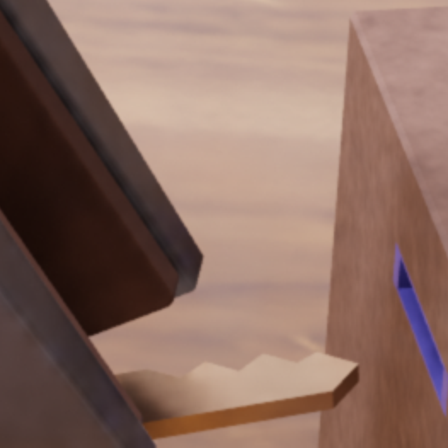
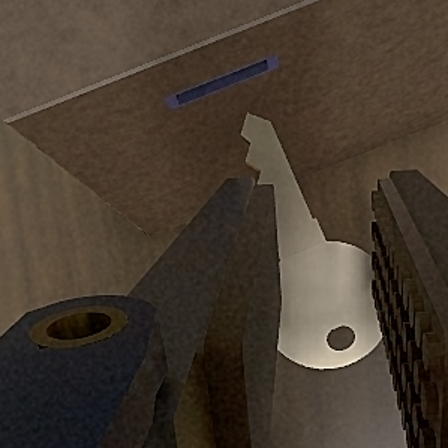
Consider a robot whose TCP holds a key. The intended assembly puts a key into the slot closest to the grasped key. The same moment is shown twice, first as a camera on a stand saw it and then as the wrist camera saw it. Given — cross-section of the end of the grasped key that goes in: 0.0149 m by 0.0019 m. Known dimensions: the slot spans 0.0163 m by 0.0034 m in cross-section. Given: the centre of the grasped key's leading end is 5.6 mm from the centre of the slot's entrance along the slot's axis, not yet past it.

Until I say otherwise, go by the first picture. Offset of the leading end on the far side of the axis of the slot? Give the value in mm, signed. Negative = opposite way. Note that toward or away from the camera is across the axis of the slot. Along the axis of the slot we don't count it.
0

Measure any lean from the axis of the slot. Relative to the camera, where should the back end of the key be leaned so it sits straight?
Toward the camera

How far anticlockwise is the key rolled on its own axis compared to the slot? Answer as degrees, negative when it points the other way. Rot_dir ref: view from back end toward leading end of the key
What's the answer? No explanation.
-1

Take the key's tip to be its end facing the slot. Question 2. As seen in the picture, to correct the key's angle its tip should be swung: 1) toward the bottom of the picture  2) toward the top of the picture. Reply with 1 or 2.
1

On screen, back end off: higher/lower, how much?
Lower, 5°
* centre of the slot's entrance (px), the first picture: (420, 327)
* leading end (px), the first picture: (359, 373)
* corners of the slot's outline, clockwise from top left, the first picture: (400, 256), (443, 368), (440, 400), (397, 288)
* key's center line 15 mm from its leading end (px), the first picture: (185, 400)
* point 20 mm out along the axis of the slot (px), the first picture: (189, 342)
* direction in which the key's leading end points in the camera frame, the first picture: [0.98, -0.13, 0.12]
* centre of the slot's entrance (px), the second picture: (222, 82)
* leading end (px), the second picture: (248, 114)
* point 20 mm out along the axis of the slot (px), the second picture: (263, 189)
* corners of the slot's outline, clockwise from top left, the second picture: (174, 95), (266, 59), (269, 69), (179, 105)
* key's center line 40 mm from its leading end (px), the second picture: (337, 333)
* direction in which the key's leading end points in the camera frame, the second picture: [-0.37, -0.93, 0.06]
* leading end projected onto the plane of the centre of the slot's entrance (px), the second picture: (237, 85)
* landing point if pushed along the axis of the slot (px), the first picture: (423, 369)
